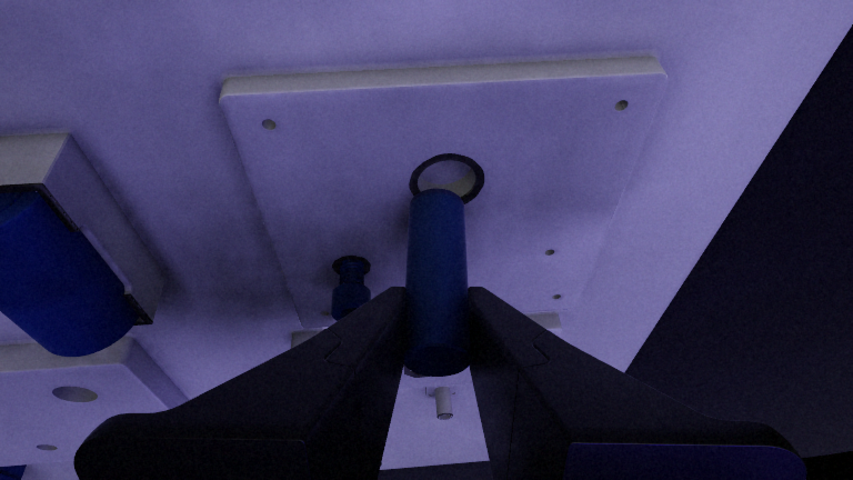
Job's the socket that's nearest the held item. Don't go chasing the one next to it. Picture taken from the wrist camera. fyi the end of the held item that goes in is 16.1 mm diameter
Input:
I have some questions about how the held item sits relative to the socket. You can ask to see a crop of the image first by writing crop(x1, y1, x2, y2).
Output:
crop(320, 50, 600, 330)
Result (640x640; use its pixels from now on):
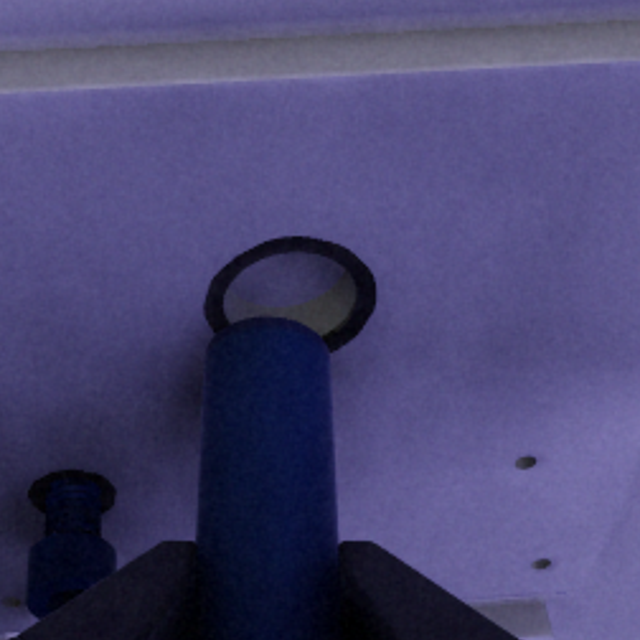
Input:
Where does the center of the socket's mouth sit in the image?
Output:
(290, 303)
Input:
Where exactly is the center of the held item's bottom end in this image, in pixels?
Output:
(267, 358)
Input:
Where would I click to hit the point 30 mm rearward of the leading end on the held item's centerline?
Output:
(266, 553)
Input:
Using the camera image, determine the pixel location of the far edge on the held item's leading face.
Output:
(273, 400)
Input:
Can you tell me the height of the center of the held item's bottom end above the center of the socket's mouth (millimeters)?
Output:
5 mm
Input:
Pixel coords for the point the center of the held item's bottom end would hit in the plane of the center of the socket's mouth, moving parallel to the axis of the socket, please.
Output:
(263, 332)
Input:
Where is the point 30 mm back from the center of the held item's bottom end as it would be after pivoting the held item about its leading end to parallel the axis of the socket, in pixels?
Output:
(292, 554)
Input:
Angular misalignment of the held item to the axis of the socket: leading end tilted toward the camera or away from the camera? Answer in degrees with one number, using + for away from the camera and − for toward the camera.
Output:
1
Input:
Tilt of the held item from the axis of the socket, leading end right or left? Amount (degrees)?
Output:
Right, 5°
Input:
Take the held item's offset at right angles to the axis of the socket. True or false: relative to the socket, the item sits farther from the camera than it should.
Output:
True
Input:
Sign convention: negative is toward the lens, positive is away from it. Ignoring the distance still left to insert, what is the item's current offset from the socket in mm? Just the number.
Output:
5
